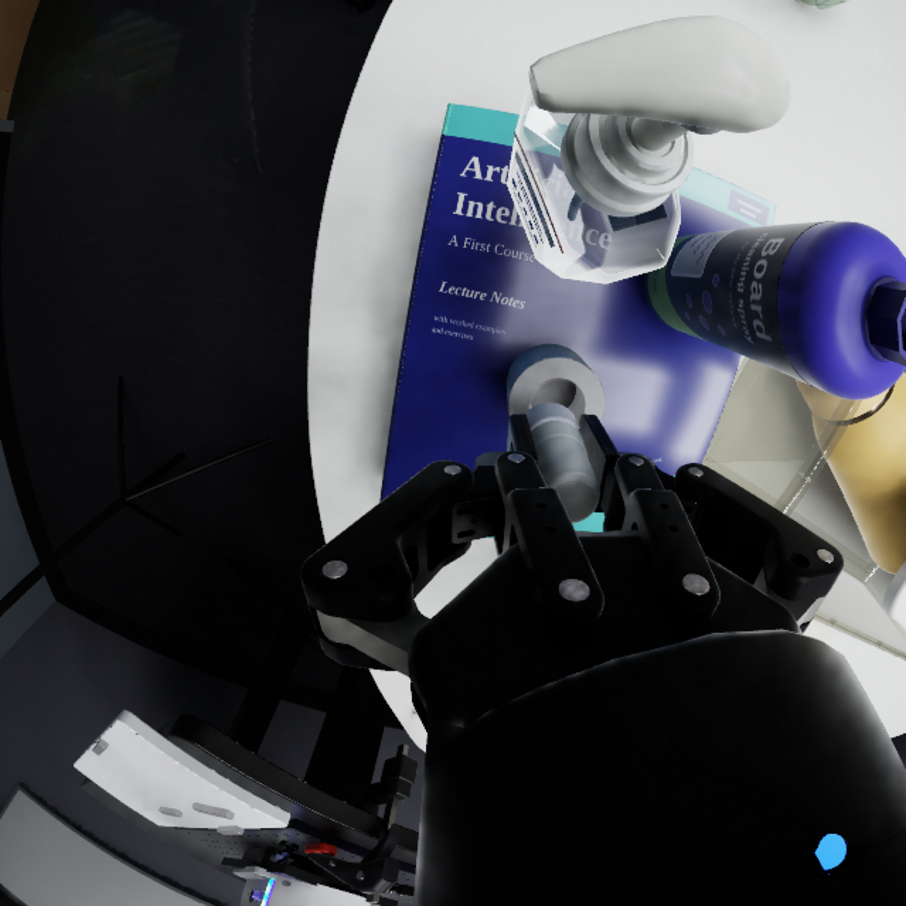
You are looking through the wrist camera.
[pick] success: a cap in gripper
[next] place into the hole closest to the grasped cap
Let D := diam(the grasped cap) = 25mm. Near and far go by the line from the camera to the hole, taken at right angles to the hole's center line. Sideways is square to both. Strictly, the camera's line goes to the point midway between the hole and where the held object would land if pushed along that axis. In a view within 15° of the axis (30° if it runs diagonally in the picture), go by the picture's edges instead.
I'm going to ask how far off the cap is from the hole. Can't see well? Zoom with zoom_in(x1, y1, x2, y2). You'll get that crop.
zoom_in(420, 310, 650, 540)
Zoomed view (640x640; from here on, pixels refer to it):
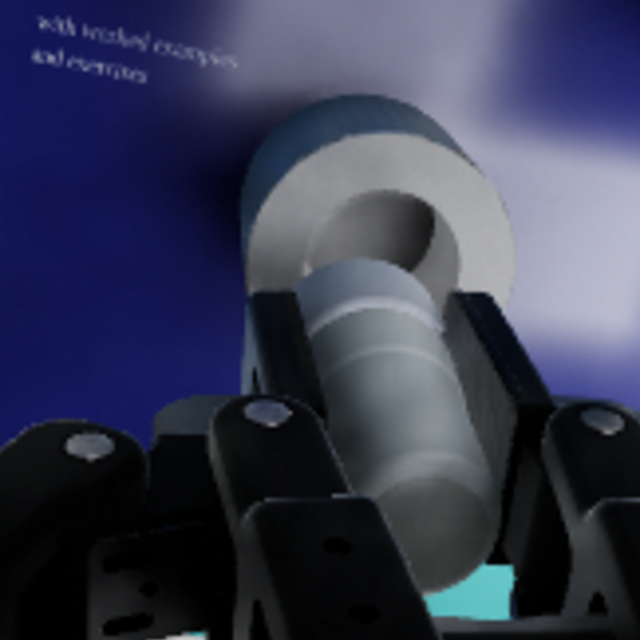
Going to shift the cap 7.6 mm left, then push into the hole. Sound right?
Not yet. That move goes the wrong way. Swing the cap's rear end 5 degrees towards the camera, pivoting on its leading end. Shift the cap 7.6 mm right. Then guide it straight in.
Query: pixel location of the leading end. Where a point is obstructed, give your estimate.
(354,337)
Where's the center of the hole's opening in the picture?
(382,267)
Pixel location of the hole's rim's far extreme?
(406,337)
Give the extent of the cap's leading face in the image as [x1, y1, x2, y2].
[269, 257, 438, 412]
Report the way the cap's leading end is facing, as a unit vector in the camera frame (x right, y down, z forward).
[0.04, -0.46, 0.88]
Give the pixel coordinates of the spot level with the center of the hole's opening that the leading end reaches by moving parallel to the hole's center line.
(339,283)
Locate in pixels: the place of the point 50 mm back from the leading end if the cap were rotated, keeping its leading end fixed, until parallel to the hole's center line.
(400,502)
